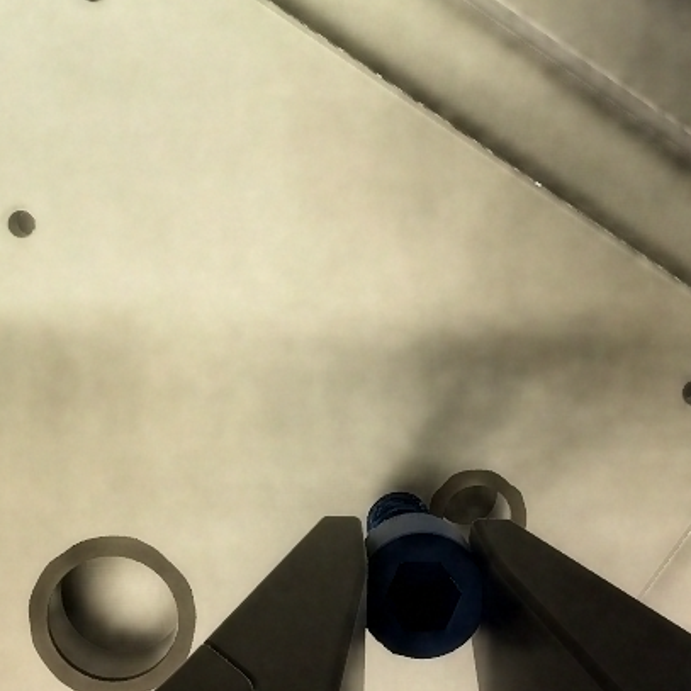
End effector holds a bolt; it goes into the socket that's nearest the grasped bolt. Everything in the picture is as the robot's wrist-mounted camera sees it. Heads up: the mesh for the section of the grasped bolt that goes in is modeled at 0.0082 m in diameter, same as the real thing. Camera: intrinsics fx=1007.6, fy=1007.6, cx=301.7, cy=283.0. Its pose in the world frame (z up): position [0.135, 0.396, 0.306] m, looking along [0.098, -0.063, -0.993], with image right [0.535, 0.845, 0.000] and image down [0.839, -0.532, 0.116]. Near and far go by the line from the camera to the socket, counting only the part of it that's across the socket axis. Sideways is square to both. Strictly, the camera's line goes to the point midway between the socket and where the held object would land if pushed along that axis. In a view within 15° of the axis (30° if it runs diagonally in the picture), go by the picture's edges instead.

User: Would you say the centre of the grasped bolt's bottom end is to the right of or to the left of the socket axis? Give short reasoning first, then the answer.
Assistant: Leading end at (398, 522), socket at (477, 518)
Gap along the axis ≈ 2.3 mm
Pushed straight in, it lands at (396, 516)
Its miss has a component of 74.5 px to the left
Scale that way ≈ 7.79 px/mm
Offset = 74.5 / 7.79 = 9.6 mm
=> left
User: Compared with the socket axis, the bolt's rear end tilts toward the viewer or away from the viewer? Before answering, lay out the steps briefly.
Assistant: If it were straight, the bolt would be seen about 21° from end-on
It's seen about 15° from end-on
Its rear end leans 21 - 15 = 6° toward the viewer, so its leading end points away from the viewer
=> toward
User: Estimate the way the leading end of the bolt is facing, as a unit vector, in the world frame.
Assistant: [0.09, -0.04, -1.00]
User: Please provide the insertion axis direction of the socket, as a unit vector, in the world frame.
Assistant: [0.00, 0.00, -1.00]
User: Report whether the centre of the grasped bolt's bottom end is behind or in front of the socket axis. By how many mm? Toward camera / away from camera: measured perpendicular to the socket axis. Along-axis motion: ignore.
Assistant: in front, 4.0 mm
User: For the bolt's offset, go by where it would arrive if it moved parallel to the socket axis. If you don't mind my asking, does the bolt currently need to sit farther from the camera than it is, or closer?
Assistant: farther
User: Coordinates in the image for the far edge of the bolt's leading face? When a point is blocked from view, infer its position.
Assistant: (410, 553)
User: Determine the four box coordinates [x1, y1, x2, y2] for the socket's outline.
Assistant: [443, 485, 511, 551]
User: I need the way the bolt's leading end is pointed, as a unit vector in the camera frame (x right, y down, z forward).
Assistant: [0.01, -0.02, 1.00]
